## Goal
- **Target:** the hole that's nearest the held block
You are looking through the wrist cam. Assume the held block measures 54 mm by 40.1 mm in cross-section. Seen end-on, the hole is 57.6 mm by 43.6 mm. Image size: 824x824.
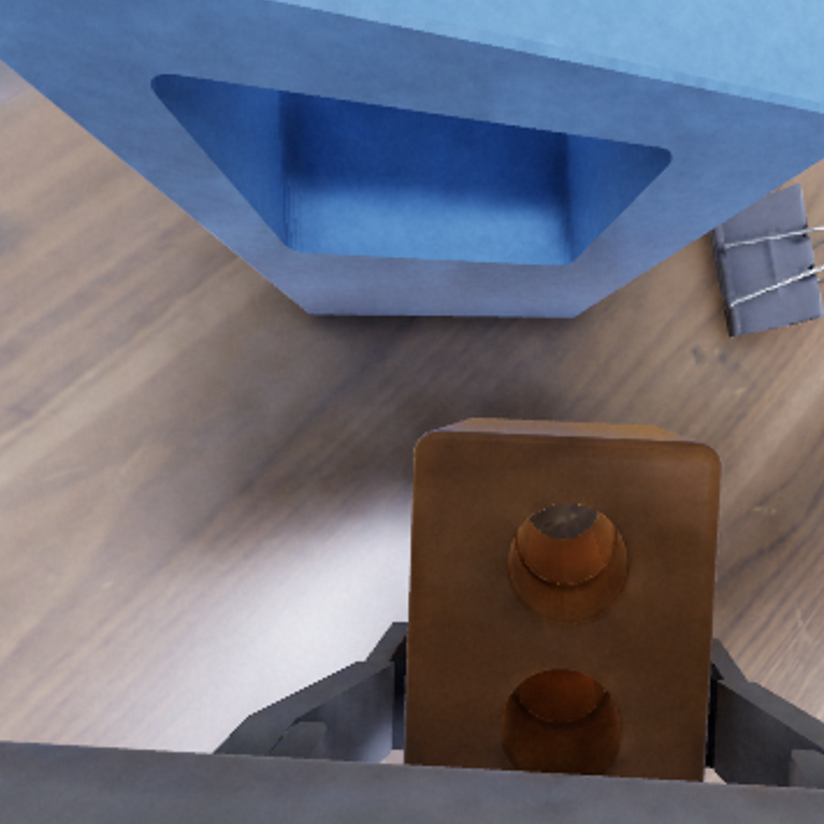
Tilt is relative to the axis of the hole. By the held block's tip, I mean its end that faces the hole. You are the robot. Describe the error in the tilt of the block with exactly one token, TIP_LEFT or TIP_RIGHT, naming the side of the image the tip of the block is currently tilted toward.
TIP_RIGHT

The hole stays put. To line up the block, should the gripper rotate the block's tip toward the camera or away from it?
Rotate the tip 2° away from the camera.

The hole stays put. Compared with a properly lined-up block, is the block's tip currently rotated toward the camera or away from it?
The tip is rotated 2° toward the camera.

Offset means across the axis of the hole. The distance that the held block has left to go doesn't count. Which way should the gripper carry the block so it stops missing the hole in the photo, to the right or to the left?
It should carry it to the left.

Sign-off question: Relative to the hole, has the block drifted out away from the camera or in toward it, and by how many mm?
Out away from the camera, 21.0 mm
